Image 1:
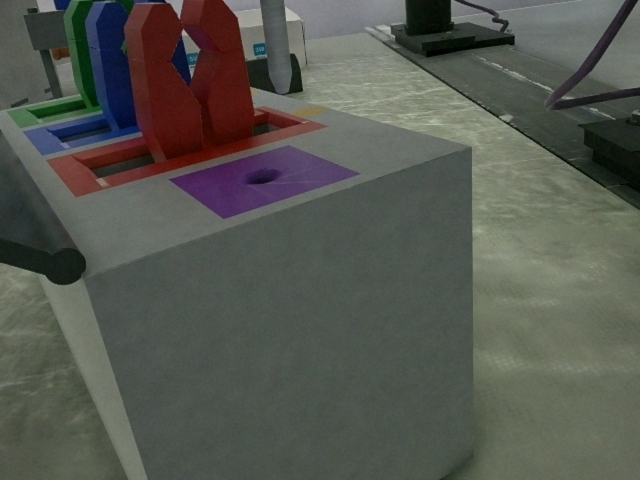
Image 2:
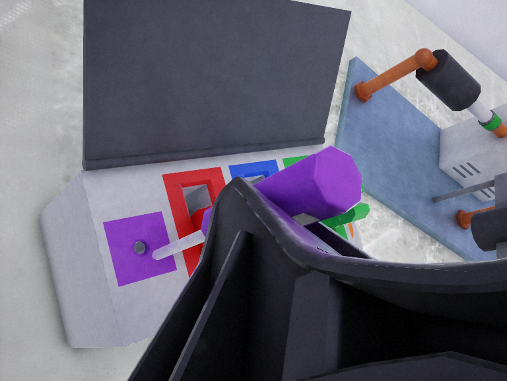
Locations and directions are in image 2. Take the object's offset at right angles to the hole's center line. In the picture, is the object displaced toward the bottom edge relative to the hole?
Yes

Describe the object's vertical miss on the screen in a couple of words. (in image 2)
Too far down

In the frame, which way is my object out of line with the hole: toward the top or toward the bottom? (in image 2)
bottom

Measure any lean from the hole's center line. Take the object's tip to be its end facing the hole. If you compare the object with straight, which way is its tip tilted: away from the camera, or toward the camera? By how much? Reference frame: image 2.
Away from the camera, 3 degrees

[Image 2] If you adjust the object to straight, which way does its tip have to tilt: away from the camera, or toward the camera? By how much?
Toward the camera, 3 degrees

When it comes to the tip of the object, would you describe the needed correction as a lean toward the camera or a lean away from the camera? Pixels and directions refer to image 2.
Toward

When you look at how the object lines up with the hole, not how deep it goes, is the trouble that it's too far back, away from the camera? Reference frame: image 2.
No
